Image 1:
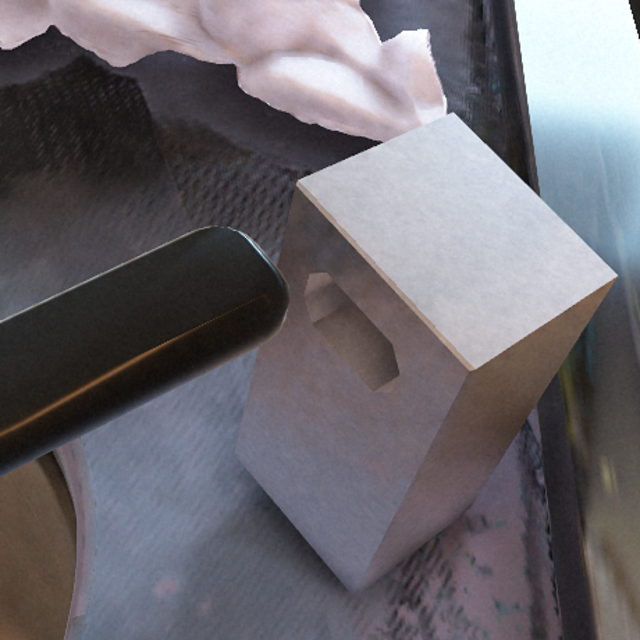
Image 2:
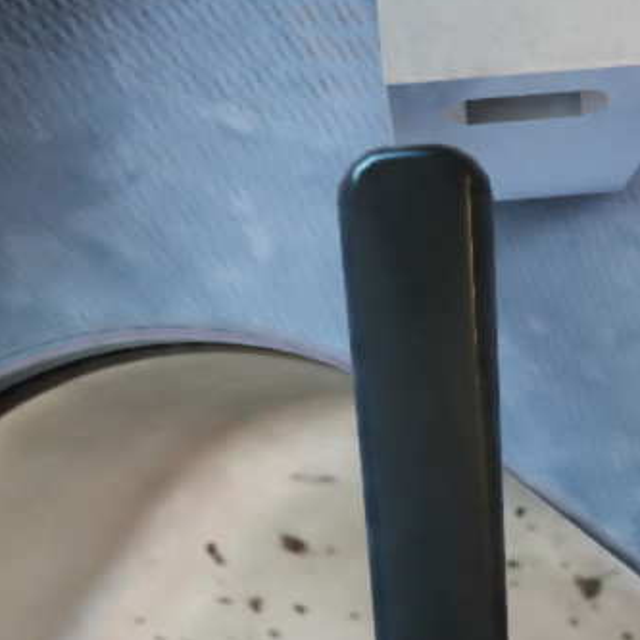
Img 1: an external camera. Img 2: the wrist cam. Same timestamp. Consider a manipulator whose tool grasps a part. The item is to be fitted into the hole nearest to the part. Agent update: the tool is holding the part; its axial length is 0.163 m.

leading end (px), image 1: (267, 267)
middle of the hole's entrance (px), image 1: (350, 333)
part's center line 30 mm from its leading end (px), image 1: (61, 366)
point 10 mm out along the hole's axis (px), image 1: (292, 366)
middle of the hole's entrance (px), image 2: (527, 108)
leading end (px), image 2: (410, 147)
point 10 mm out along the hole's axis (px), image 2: (534, 194)
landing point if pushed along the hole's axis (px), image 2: (407, 113)
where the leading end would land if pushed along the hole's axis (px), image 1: (290, 255)

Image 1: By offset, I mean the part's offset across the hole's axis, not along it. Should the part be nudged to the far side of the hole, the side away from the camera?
No

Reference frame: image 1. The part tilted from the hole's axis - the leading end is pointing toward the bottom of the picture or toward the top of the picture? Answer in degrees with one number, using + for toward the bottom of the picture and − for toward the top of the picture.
+0.4

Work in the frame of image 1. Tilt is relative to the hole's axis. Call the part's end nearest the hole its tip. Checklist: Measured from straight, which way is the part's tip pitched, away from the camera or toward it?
The tip is pitched 1.5° toward the camera.

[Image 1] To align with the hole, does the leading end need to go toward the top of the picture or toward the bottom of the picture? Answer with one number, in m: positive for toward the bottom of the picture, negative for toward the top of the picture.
+0.013

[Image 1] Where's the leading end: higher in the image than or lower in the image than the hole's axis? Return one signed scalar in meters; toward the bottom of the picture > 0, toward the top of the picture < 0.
-0.013
